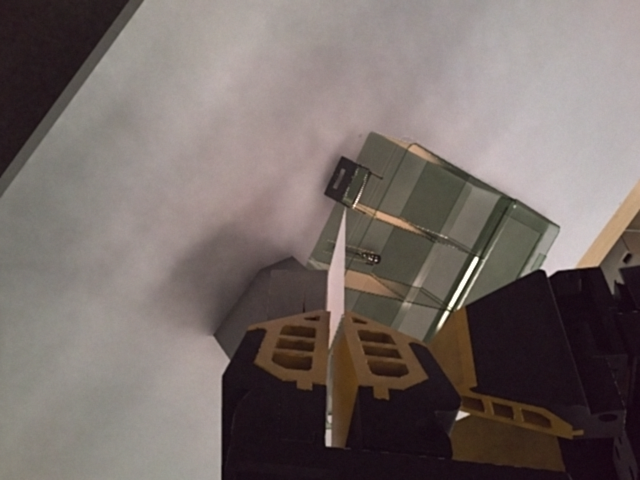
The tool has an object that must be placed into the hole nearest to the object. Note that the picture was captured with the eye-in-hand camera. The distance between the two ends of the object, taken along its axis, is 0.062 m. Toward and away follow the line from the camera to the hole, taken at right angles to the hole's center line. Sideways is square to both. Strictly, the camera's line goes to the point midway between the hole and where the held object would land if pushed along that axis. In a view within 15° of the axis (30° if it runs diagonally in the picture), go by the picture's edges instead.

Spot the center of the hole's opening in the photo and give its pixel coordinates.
x=304, y=326
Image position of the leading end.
x=327, y=317
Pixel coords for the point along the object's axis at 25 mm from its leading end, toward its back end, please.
x=333, y=297
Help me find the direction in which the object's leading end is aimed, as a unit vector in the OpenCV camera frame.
[-0.08, 0.45, 0.89]
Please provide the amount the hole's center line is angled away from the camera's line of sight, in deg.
22
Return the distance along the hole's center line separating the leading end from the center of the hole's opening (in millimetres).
30.4
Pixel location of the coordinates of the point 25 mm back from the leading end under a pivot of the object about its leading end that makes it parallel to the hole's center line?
x=320, y=294
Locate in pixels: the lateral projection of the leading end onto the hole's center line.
x=293, y=302
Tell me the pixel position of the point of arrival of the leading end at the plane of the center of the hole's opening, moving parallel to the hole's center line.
x=334, y=339
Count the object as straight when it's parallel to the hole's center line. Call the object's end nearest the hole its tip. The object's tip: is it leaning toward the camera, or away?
away
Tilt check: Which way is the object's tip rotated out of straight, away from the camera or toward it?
The tip is rotated 7° away from the camera.
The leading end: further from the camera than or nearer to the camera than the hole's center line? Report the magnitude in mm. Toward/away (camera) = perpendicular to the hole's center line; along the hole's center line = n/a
12.4 mm nearer
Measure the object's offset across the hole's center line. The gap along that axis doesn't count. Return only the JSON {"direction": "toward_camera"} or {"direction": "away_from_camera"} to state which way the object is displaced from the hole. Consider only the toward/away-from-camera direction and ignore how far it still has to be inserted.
{"direction": "toward_camera"}
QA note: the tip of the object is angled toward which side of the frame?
Left
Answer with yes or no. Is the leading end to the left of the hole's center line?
No
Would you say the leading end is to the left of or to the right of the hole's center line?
Right
